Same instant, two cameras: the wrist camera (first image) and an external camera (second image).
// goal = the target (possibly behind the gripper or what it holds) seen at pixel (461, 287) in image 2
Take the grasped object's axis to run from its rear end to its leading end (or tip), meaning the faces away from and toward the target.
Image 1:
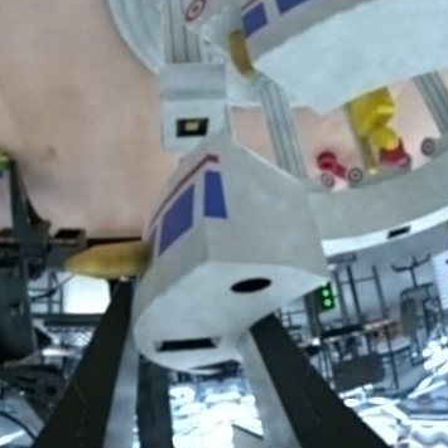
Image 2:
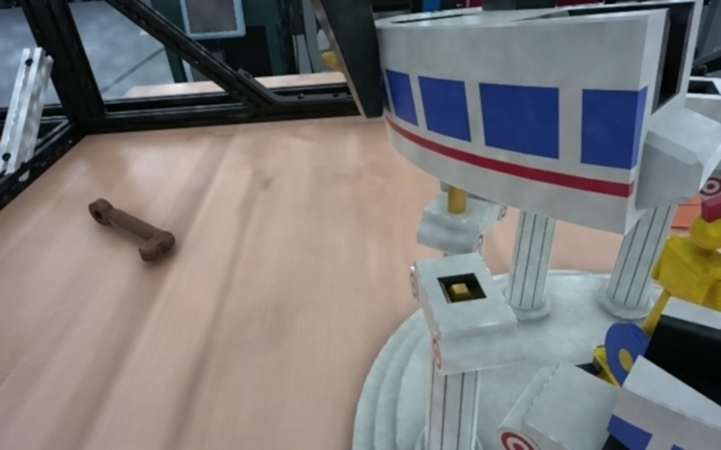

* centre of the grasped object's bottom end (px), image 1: (206, 257)
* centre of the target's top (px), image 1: (192, 128)
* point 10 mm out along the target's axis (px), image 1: (194, 150)
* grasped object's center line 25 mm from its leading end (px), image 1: (215, 334)
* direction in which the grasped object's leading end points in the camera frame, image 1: [-0.12, -0.78, 0.62]
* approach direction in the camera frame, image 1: [-0.13, -0.87, 0.48]
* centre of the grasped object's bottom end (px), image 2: (474, 140)
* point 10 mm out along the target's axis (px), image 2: (463, 261)
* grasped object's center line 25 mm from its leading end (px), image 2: (474, 28)
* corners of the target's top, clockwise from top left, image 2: (411, 259), (479, 250), (520, 320), (439, 332)
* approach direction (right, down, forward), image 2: [0.06, 0.83, 0.55]
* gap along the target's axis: 48.6 mm
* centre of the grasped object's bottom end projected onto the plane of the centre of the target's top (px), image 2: (463, 291)
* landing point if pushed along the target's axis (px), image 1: (192, 131)
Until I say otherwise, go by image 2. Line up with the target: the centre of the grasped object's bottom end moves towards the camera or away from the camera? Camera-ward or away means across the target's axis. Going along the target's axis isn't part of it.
away
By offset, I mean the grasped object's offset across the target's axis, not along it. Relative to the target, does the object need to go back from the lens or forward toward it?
Back from the lens, 1.8 mm.
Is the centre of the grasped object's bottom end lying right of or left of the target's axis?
right
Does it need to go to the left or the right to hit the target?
left
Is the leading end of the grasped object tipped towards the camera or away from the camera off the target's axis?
towards
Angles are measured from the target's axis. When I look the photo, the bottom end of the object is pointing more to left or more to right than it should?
right
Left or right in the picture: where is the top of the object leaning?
Left
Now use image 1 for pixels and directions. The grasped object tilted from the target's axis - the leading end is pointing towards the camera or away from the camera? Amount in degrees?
away, 9°
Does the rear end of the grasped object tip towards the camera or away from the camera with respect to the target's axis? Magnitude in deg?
towards, 9°
